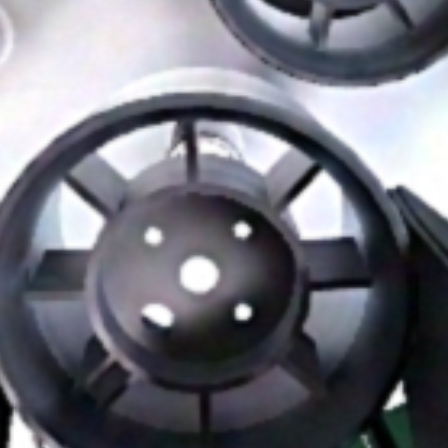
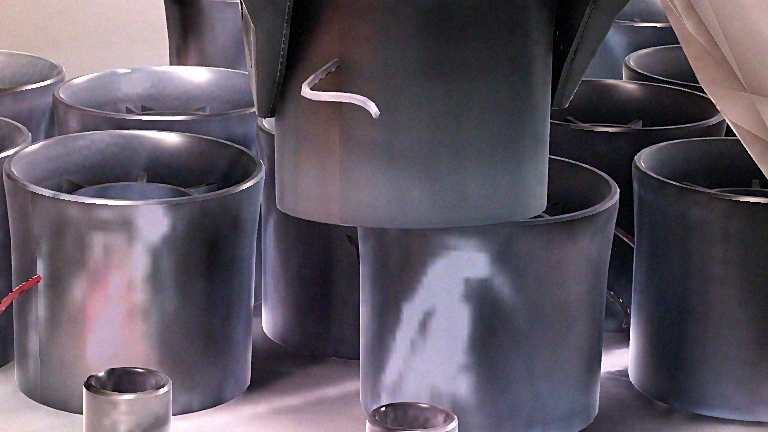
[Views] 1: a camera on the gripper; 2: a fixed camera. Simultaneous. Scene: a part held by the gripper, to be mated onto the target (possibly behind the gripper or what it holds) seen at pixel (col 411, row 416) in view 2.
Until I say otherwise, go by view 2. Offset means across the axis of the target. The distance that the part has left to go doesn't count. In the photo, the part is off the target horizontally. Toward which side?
The left side
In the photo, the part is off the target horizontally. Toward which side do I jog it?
The right side
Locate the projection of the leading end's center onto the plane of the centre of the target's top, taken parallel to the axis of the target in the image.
(404, 406)
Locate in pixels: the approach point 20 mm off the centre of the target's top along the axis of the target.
(415, 319)
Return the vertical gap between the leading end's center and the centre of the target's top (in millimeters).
41.3 mm
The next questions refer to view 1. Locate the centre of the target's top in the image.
(203, 172)
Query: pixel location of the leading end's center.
(201, 214)
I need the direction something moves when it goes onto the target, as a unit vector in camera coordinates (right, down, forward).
[-0.01, -0.20, 0.98]
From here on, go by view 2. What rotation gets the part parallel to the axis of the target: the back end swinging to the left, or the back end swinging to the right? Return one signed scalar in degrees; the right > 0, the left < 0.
1
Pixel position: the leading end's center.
(411, 204)
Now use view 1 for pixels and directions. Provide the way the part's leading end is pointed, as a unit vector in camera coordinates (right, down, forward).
[-0.01, -0.09, 1.00]
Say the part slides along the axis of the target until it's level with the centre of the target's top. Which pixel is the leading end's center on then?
(202, 146)
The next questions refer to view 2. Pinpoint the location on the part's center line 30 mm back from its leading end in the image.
(412, 50)
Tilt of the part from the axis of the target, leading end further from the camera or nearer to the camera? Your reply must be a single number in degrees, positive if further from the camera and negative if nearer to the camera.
-6
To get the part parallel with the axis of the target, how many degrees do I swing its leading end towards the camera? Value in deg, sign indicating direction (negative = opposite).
-6
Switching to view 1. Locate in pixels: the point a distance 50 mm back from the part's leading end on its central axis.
(197, 314)
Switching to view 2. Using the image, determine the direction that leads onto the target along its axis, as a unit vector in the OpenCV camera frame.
[-0.03, 0.96, 0.28]
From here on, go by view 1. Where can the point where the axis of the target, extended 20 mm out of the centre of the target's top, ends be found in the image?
(203, 204)
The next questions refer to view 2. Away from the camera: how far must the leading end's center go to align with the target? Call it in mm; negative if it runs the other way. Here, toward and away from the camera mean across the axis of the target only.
-5.6
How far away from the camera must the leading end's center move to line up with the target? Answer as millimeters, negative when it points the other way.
-5.6
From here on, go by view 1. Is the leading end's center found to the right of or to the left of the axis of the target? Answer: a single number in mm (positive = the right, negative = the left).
-0.4
